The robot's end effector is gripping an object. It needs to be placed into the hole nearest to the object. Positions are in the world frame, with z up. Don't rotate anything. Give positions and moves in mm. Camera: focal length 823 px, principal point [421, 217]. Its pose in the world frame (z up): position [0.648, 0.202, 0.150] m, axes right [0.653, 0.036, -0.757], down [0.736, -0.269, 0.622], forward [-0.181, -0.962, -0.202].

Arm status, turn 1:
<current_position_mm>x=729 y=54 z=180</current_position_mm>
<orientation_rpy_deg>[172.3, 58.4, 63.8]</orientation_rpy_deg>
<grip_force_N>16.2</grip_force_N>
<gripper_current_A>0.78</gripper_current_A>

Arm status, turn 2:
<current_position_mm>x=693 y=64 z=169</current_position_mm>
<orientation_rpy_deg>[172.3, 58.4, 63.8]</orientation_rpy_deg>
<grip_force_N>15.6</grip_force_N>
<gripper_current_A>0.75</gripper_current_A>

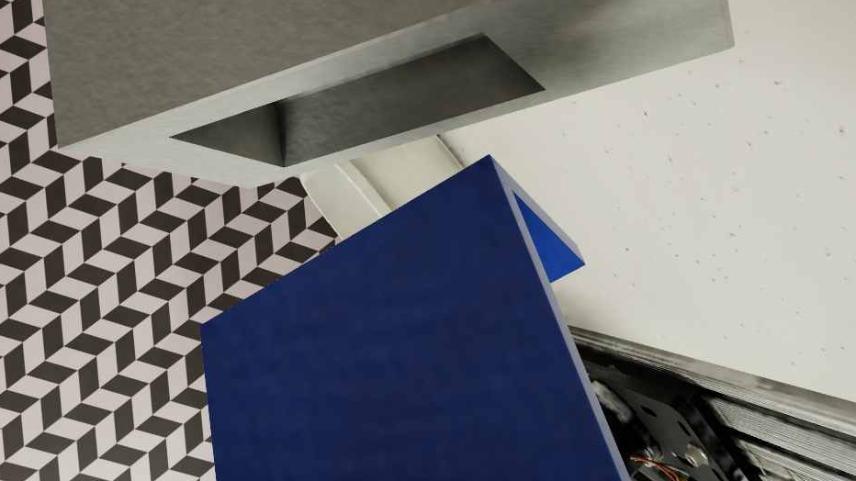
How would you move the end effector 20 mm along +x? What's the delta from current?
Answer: x=20 y=0 z=0
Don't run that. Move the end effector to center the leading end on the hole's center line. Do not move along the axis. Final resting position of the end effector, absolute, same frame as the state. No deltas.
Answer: x=693 y=64 z=169
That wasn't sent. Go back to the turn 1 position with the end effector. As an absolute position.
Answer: x=729 y=54 z=180
